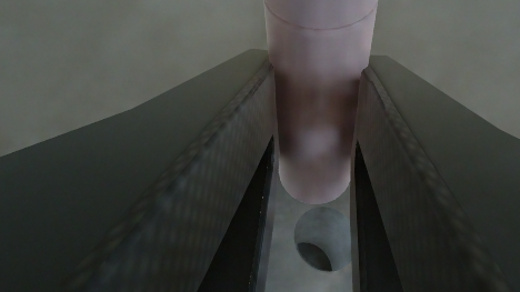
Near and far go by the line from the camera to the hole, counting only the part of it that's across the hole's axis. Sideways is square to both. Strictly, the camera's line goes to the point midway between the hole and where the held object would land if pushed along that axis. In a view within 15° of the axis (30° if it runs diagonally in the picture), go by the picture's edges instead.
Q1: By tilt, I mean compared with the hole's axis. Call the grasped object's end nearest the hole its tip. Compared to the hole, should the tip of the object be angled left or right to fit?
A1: Left.
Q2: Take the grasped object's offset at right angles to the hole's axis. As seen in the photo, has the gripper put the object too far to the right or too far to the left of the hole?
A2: It has put it too far to the left.
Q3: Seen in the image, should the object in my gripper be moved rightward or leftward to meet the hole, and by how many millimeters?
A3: Rightward, 8 mm
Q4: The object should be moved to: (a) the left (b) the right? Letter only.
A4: b
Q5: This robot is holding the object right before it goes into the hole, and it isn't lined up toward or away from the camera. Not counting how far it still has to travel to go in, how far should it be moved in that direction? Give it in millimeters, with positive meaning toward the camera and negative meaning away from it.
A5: +1 mm
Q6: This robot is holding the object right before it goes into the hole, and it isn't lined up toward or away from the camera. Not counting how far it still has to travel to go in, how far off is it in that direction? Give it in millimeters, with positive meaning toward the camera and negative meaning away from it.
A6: -1 mm
